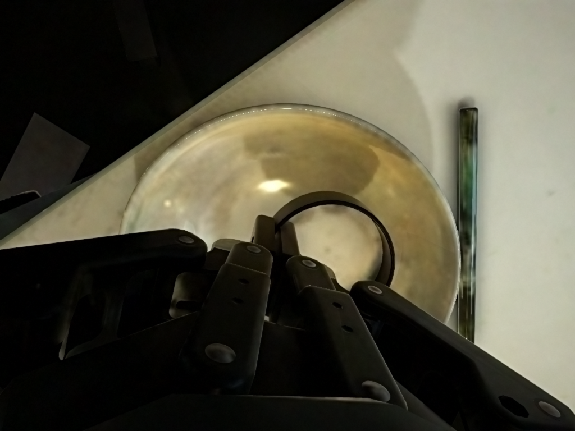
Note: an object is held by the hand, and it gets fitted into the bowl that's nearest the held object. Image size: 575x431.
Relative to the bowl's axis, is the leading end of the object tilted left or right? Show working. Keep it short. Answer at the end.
Leading end at [323, 252]
10 mm back along its center line: [327, 262]
If it were straight, that would be at [325, 262]
The difference has a component of 1.8 px right
At about 2.66 px/mm, that's 1.8 / 2.66 = 0.7 mm
Its tail end leans asin(0.7 / 10) = 4° that way, so its leading end points left
Final answer: left
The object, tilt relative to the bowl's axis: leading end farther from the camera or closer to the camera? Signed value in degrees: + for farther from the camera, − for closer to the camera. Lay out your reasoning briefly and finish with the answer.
If it were straight, the object would be seen about 23° from end-on
It's seen about 23° from end-on
Its tail end leans 23 - 23 = 0°
Final answer: 0
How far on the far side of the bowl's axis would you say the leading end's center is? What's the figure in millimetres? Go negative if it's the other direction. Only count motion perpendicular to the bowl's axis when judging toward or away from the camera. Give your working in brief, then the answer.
Leading end at [323, 252], bowl at [286, 279]
Gap along the axis ≈ 2.0 mm
Pushed straight in, it lands at [322, 250]
Its miss has a component of 24.6 px closer to the camera
Scale that way ≈ 2.26 px/mm
Offset = 24.6 / 2.26 = 10.9 mm
Final answer: -10.9
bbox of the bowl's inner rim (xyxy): [122, 113, 449, 413]
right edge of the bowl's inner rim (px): [450, 258]
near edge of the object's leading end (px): [315, 191]
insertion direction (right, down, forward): [-0.02, -0.30, 0.95]
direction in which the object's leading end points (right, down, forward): [-0.09, -0.29, 0.95]
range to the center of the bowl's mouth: 18.6 cm
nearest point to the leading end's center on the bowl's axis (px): [286, 282]
